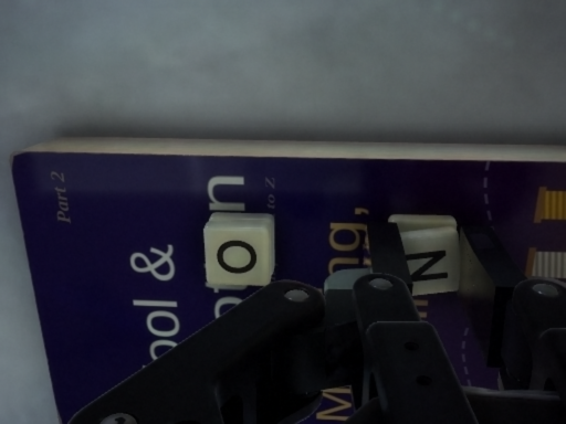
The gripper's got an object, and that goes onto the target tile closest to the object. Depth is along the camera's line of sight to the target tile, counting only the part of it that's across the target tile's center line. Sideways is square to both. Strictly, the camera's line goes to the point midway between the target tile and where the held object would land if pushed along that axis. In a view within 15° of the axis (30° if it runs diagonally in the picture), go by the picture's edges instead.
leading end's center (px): (424, 259)
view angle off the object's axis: 28 degrees
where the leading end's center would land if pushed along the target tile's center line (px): (424, 257)
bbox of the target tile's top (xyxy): [385, 219, 458, 280]
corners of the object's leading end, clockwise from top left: (387, 233), (456, 224), (460, 283), (394, 291)
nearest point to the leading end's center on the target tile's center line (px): (421, 252)
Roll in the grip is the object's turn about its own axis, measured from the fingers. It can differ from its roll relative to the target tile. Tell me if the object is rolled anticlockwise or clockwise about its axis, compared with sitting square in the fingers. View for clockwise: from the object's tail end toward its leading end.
anticlockwise
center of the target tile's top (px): (421, 250)
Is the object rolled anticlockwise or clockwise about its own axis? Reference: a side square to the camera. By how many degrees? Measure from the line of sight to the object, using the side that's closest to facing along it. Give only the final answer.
clockwise, 10 degrees
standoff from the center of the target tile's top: 1.0 mm
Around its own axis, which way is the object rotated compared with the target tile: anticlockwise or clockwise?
anticlockwise
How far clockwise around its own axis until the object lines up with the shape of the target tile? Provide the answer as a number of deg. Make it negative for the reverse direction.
+10
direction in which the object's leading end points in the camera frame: [0.09, -0.38, 0.92]
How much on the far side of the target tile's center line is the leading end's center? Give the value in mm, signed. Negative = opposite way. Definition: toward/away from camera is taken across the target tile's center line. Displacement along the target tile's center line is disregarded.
+2.4
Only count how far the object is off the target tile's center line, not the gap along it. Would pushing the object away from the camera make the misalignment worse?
Yes
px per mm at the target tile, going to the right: 3.5
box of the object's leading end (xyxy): [387, 224, 460, 291]
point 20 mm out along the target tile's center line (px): (432, 283)
